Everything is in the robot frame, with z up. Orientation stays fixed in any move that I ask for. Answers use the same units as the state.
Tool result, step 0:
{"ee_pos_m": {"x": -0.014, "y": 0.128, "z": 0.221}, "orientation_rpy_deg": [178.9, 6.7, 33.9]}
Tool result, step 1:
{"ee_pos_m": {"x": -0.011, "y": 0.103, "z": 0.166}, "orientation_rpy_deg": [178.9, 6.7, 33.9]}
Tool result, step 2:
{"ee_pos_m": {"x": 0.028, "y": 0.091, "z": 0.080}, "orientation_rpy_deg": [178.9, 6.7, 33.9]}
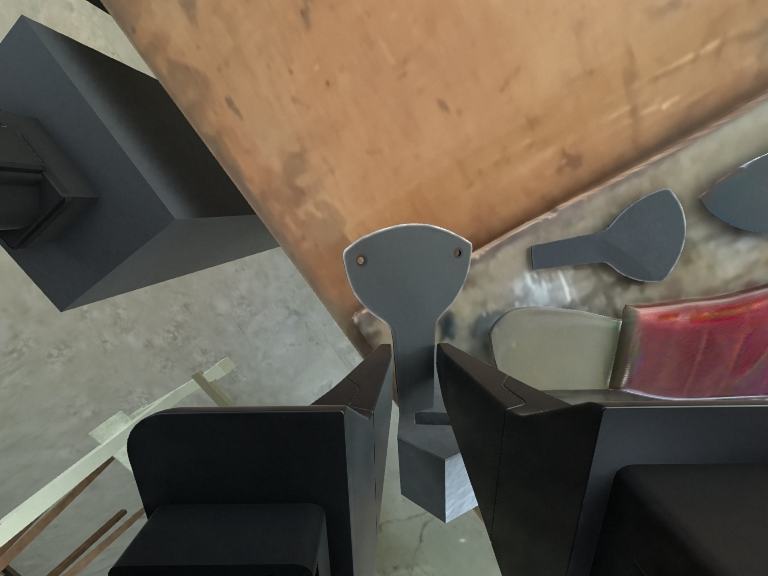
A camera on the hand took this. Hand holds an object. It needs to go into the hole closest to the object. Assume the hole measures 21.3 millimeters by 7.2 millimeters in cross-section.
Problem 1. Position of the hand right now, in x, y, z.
{"x": 0.028, "y": 0.091, "z": 0.080}
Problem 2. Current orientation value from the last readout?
[178.9, 6.7, 33.9]
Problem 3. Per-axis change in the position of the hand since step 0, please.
{"x": 0.042, "y": -0.037, "z": -0.141}
